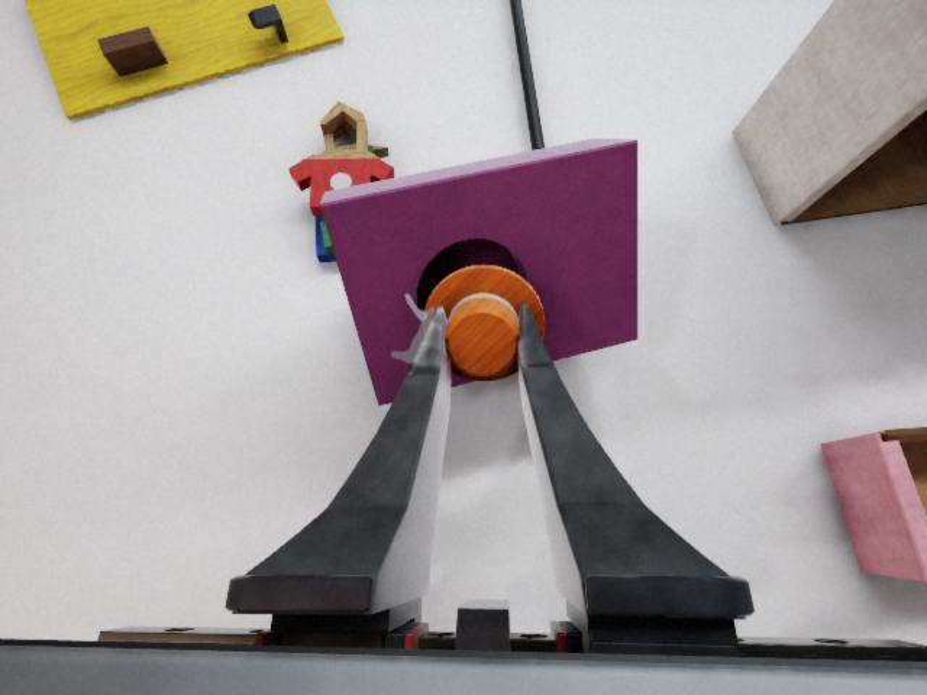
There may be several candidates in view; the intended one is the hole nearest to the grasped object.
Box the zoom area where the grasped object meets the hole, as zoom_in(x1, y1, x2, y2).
zoom_in(360, 200, 580, 420)
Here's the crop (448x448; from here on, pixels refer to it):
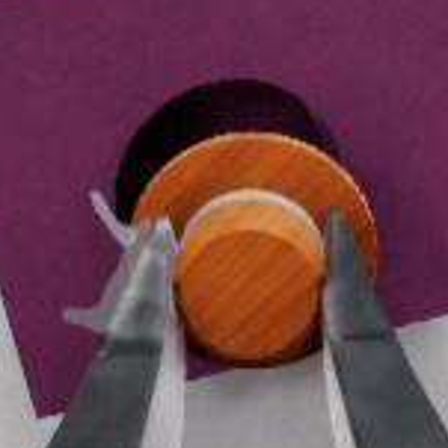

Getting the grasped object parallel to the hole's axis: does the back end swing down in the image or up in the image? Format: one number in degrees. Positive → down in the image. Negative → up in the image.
1

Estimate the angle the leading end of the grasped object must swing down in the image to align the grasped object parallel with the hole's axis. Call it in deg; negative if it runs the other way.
-1

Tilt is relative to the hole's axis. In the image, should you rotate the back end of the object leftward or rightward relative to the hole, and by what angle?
Rightward, 16°

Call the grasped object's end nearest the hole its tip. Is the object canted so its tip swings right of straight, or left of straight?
Right

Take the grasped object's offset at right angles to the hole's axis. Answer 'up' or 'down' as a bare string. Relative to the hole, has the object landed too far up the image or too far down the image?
down

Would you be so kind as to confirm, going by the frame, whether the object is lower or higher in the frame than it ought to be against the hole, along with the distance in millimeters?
Lower, 4 mm

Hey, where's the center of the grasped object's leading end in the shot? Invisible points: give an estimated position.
[251, 252]

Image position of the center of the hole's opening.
[232, 197]

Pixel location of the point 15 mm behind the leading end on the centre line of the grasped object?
[249, 291]

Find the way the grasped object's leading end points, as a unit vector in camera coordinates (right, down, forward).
[0.06, -0.40, 0.92]

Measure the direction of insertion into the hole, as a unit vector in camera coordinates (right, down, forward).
[-0.21, -0.41, 0.89]

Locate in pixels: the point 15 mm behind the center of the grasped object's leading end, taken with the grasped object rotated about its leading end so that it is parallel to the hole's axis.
[280, 292]

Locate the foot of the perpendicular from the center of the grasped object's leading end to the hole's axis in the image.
[252, 224]

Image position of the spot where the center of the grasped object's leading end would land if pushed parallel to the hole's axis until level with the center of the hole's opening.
[231, 223]
